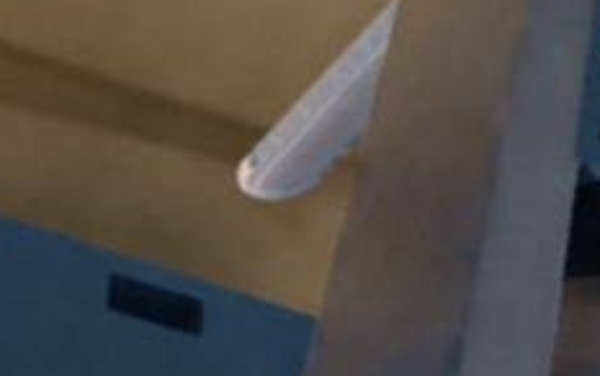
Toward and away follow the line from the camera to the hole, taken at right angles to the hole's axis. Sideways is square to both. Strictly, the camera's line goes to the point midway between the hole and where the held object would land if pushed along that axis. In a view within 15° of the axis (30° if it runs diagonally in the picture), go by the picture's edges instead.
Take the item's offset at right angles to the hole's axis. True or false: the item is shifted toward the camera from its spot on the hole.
False

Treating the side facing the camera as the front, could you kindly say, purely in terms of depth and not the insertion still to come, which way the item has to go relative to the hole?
Toward the front

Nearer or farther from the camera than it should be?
farther

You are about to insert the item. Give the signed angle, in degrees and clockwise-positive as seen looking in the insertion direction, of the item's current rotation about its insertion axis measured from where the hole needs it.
-8°

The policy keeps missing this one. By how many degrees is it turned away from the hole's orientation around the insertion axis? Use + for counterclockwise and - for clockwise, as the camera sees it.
8°

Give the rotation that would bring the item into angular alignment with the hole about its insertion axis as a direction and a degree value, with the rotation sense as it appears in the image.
clockwise 8 deg

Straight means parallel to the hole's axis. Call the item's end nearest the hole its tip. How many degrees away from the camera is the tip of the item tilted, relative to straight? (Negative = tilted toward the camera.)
6°

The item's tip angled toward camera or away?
away

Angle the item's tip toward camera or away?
toward
